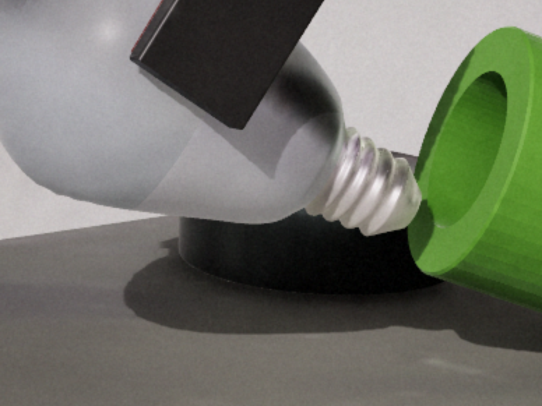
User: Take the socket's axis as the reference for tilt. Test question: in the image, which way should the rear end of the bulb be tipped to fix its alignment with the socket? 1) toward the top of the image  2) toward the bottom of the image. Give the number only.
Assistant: 2
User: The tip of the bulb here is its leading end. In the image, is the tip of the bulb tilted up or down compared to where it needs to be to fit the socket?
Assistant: down
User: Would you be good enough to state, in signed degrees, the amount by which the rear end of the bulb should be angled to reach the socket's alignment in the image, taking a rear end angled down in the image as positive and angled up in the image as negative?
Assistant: +8°
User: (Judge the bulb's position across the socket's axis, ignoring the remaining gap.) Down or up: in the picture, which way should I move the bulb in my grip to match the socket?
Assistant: up
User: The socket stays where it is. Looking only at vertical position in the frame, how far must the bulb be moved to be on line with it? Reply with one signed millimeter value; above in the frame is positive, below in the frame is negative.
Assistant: +14.5 mm
